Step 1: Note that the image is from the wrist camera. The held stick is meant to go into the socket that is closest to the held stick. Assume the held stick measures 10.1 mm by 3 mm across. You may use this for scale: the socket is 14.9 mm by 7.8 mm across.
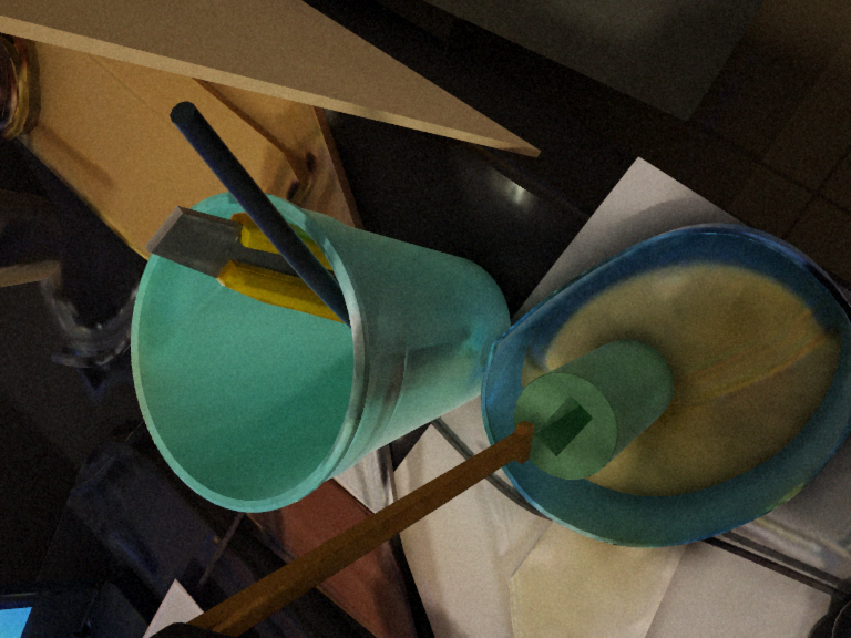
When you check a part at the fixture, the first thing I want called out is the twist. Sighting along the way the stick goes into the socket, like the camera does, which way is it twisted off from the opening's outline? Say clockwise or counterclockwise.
counterclockwise

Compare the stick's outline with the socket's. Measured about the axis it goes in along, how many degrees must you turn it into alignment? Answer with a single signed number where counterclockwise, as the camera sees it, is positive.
-29.0 degrees

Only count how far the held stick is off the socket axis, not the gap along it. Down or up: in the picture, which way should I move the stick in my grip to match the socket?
up

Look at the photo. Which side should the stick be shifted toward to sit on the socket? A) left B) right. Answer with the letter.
B

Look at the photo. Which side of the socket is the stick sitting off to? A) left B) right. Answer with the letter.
A

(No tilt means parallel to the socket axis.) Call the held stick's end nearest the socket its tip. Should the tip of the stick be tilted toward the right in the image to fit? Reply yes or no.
no

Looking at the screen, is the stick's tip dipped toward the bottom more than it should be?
No

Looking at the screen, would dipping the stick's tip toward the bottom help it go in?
Yes

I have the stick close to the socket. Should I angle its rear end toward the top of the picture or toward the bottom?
Top
